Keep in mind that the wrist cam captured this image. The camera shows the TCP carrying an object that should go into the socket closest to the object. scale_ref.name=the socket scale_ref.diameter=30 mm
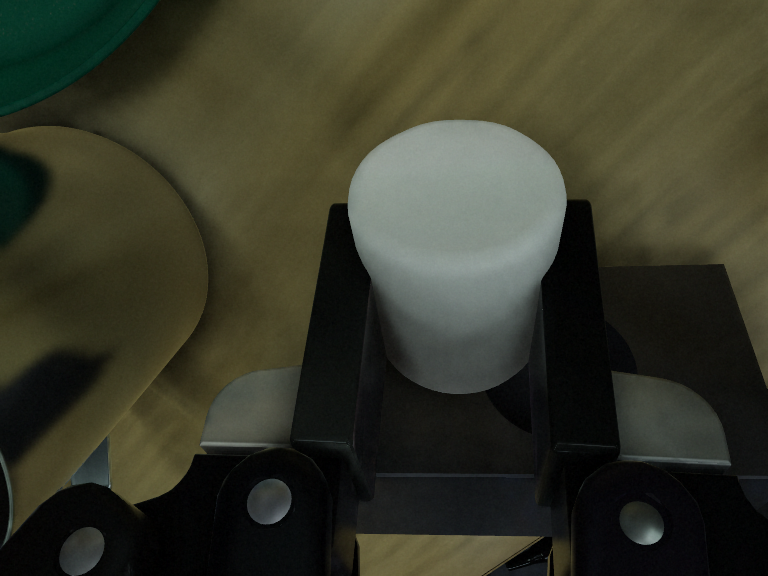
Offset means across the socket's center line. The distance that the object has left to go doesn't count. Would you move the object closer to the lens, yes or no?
No
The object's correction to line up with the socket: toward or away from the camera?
Away
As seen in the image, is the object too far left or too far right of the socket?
Too far left
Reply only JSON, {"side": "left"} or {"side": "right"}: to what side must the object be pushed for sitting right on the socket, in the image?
{"side": "right"}
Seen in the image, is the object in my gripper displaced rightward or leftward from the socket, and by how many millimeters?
Leftward, 18 mm
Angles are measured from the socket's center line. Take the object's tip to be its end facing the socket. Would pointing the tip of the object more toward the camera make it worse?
Yes
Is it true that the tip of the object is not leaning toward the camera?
No
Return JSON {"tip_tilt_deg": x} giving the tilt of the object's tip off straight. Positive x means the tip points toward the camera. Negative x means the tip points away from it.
{"tip_tilt_deg": 2}
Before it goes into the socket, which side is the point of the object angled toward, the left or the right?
It's angled toward the right.
